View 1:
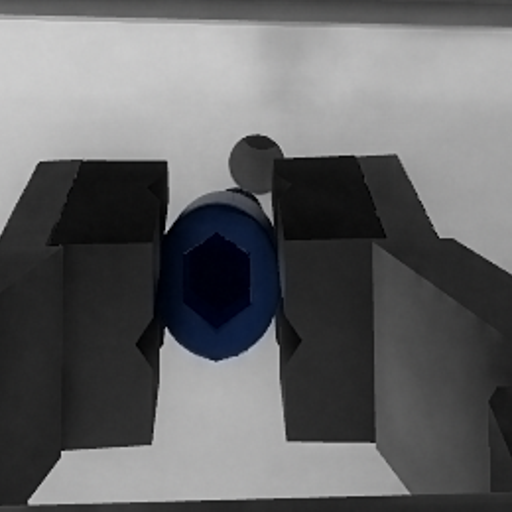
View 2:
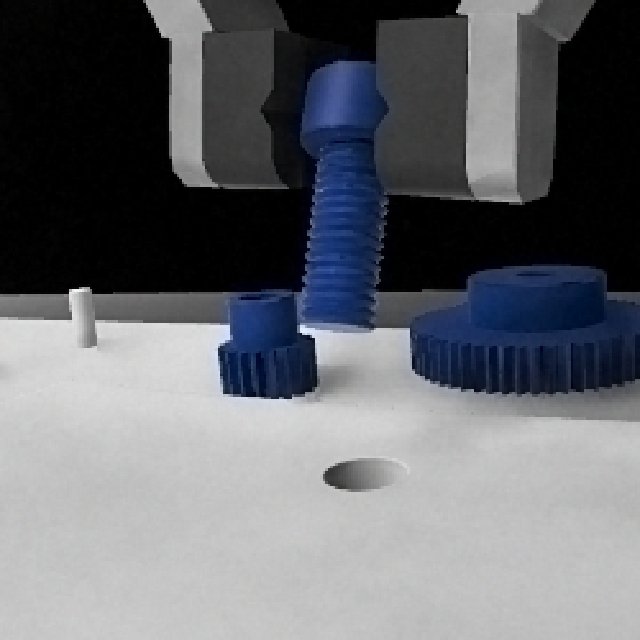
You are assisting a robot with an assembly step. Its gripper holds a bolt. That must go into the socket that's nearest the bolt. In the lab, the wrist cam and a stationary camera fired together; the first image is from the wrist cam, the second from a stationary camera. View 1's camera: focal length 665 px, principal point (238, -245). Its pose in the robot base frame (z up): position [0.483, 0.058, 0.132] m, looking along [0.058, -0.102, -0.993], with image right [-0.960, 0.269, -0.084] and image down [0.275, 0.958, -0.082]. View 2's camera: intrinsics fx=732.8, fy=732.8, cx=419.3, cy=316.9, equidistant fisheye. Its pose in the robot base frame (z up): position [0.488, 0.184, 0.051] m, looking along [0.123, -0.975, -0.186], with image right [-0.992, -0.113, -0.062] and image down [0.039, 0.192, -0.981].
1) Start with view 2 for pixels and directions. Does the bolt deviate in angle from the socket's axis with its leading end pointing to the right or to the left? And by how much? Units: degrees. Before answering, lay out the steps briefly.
Leading end at (336, 328)
20 mm back along its center line: (356, 149)
If it were straight, that would be at (322, 136)
The difference has a component of 34.1 px to the right
At about 9.37 px/mm, that's 34.1 / 9.37 = 3.6 mm
Its rear end leans asin(3.6 / 20) = 10° that way, so its leading end points to the left
Answer: 10° left
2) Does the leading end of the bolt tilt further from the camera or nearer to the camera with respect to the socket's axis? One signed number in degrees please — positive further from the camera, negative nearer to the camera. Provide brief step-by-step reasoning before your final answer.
If it were straight, the bolt would be seen about 79° from end-on
It's seen about 97° from end-on
Its rear end leans 97 - 79 = 18° further from the camera, so its leading end points nearer to the camera
Answer: -18
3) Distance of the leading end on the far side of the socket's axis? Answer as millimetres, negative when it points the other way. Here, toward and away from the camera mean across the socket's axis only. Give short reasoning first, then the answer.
View 2: leading end at (336, 328), socket at (365, 472)
View 1: leading end at (235, 222), socket at (257, 164)
Let g be the gap along the axis, d the offset away from view 2's camera, and s the offset to the right in view 2
s ≈ -1.7 mm
In view 2 it looks 15.3 mm out along the axis: 0.92 g + 0.38 d = 15.3
In view 1 it looks 7.1 mm out along the axis: 0.45 g - 0.73 d - 0.51 s = 7.1
Solving: g = 16.1 mm, d = 1.4 mm
Answer: 1.4
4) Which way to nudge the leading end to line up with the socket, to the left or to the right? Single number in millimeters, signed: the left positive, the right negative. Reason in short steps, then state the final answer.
Leading end at (336, 328), socket at (365, 472)
Gap along the axis ≈ 16.0 mm
Pushed straight in, it lands at (349, 469)
Its miss has a component of 15.0 px to the left
Scale that way ≈ 9.09 px/mm
Offset = 15.0 / 9.09 = 1.7 mm
Answer: -1.7
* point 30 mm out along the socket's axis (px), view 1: (243, 300)
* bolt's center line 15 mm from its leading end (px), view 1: (227, 248)
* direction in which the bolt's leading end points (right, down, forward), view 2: [-0.09, 0.99, -0.14]
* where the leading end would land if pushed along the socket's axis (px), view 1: (244, 161)
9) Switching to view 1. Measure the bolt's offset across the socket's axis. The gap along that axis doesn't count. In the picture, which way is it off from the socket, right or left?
left
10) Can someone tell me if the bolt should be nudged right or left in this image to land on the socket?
It should be nudged right.
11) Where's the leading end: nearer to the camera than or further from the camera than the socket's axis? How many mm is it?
0.1 mm nearer
